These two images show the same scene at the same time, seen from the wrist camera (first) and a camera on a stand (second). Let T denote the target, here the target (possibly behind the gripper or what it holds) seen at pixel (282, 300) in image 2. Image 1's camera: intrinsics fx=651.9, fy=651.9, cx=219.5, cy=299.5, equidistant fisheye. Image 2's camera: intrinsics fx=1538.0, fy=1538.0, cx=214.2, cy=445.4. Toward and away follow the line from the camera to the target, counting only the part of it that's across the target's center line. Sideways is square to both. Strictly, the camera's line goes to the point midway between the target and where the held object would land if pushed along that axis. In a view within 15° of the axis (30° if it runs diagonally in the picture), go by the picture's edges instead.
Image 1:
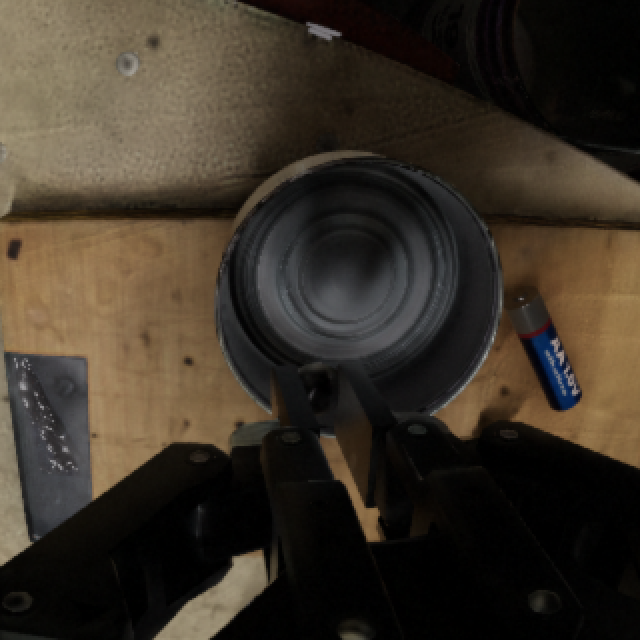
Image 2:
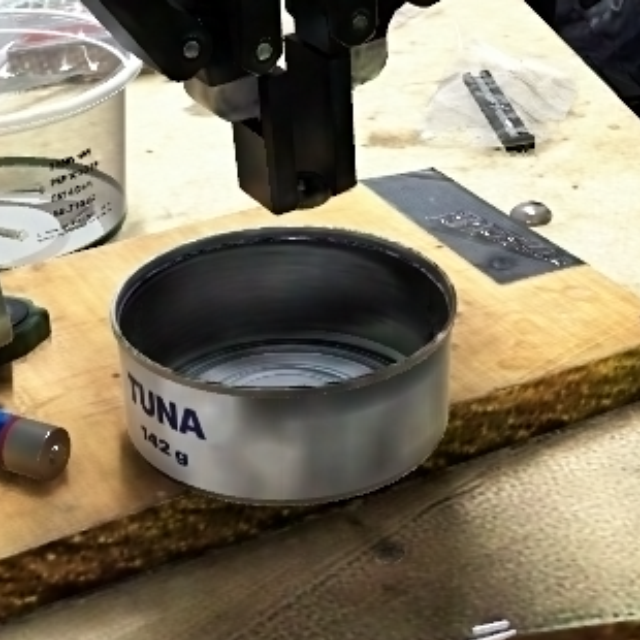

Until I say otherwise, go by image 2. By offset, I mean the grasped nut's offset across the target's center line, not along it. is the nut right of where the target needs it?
yes

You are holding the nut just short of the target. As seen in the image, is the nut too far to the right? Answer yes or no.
Yes

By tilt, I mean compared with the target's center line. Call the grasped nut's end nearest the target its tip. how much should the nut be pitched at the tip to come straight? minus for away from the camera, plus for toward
+4.8°

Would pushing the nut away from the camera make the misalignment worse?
Yes

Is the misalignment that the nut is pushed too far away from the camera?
Yes
